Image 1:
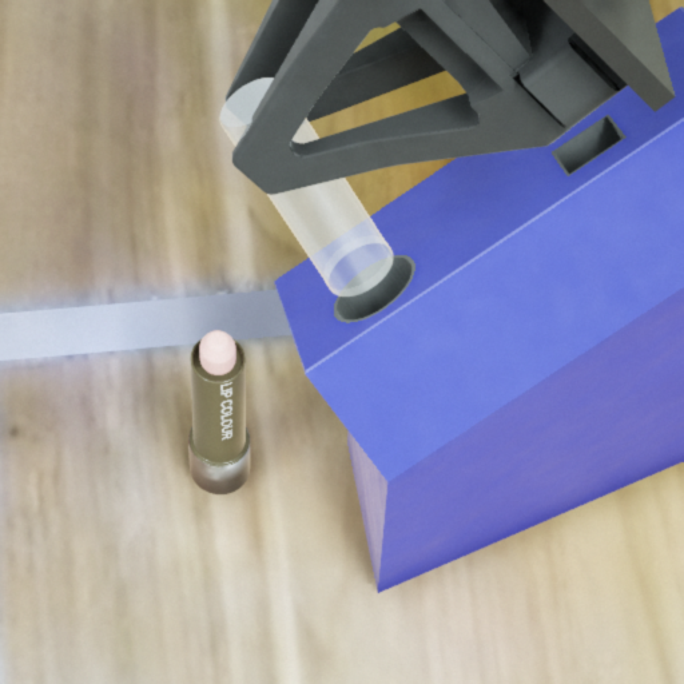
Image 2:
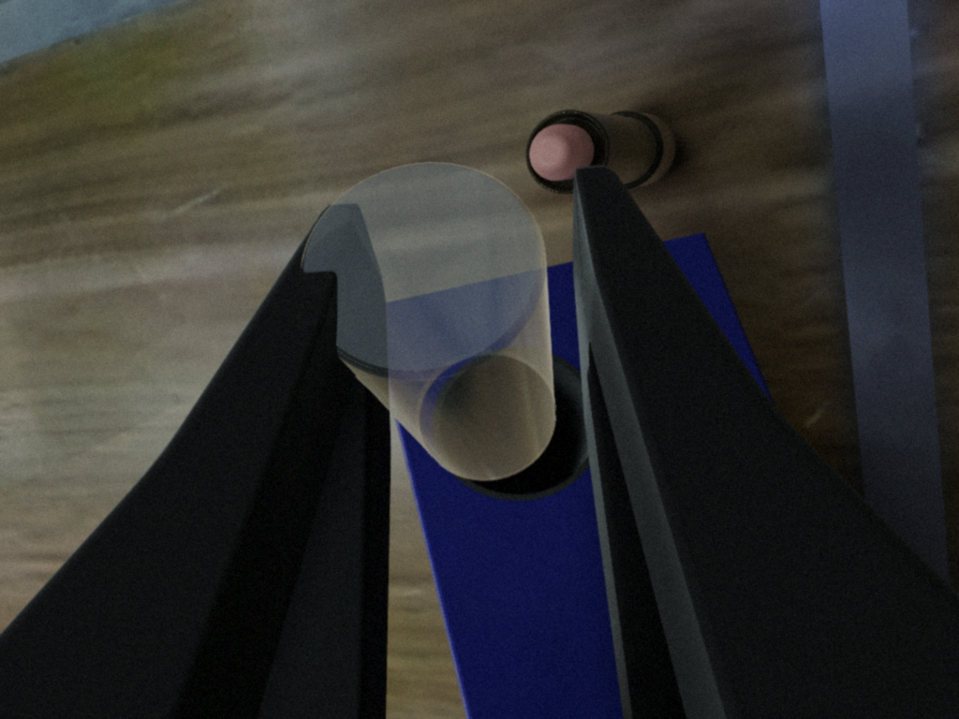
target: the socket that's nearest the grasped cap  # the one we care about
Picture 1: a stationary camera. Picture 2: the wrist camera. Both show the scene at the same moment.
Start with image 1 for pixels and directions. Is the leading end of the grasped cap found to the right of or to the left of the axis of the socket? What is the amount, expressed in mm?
0.1 mm right

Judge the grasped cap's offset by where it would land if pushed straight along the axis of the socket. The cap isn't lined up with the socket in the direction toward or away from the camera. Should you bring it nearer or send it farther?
Farther

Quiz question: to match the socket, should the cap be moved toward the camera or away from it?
Away from it

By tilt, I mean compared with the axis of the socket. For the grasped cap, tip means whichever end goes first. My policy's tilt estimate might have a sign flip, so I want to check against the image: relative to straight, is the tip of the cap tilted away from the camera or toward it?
The tip is tilted away from the camera.

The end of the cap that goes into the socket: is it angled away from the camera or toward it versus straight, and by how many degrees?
Away from the camera, 8°

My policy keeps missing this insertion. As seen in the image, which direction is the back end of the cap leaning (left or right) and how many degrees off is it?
Right, 3 degrees

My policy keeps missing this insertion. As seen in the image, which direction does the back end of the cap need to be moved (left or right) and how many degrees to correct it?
Left, 3 degrees
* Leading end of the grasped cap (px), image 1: (360, 269)
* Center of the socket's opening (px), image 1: (374, 288)
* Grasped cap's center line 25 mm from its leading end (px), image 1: (315, 200)
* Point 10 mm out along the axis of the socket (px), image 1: (353, 260)
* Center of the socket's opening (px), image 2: (517, 421)
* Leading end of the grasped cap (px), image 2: (487, 416)
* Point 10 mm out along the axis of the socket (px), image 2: (523, 402)
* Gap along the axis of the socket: 9.3 mm
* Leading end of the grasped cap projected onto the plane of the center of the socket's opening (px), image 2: (484, 433)
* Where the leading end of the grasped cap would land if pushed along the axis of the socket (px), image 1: (379, 295)

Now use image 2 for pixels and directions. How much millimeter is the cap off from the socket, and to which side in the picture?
4.8 mm to the left

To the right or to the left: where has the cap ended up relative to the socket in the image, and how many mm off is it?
To the left, 4.8 mm
